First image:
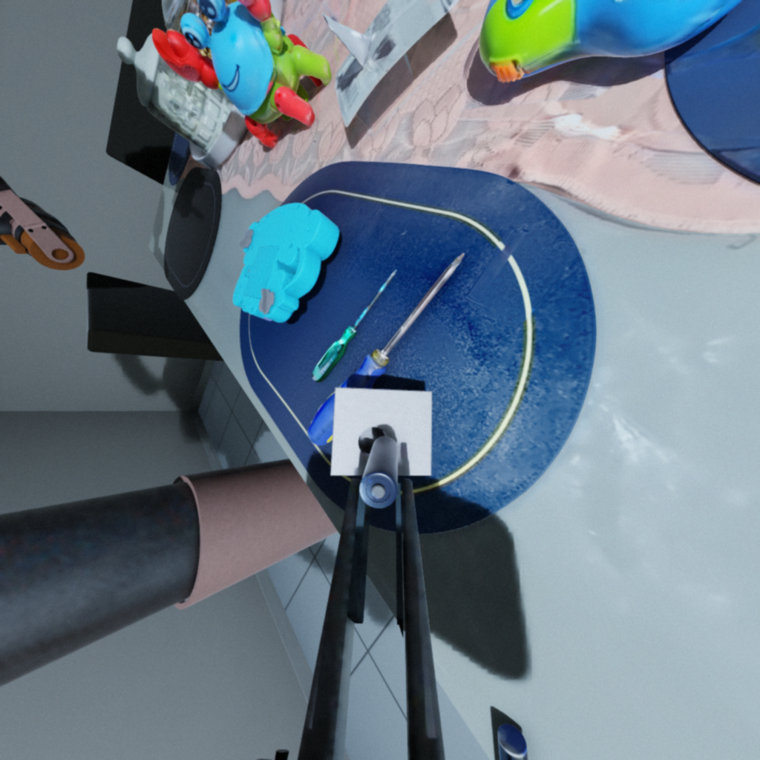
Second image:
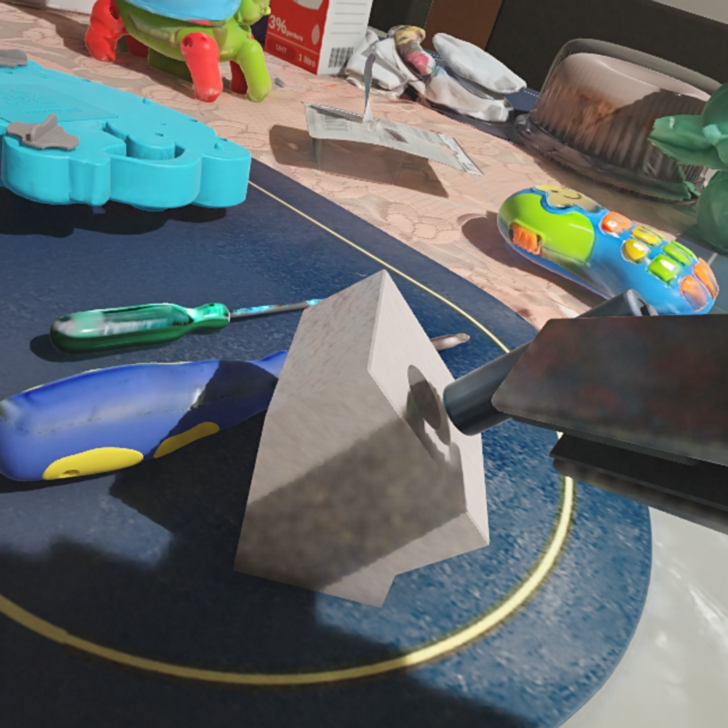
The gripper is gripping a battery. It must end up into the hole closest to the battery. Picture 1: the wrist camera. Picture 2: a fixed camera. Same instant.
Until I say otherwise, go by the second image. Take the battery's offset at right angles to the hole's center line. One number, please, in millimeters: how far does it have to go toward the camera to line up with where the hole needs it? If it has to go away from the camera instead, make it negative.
+1.3 mm
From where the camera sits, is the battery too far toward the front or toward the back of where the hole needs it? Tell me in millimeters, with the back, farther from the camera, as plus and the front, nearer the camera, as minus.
+1.3 mm
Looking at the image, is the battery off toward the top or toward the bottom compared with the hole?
It's off toward the bottom of the image.
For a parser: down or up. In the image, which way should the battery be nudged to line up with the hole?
up
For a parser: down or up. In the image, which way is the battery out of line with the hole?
down
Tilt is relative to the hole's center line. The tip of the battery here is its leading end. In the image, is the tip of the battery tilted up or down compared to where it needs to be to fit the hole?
down
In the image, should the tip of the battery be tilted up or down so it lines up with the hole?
up
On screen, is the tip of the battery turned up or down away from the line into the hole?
down
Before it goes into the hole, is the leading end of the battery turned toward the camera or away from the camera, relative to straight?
away
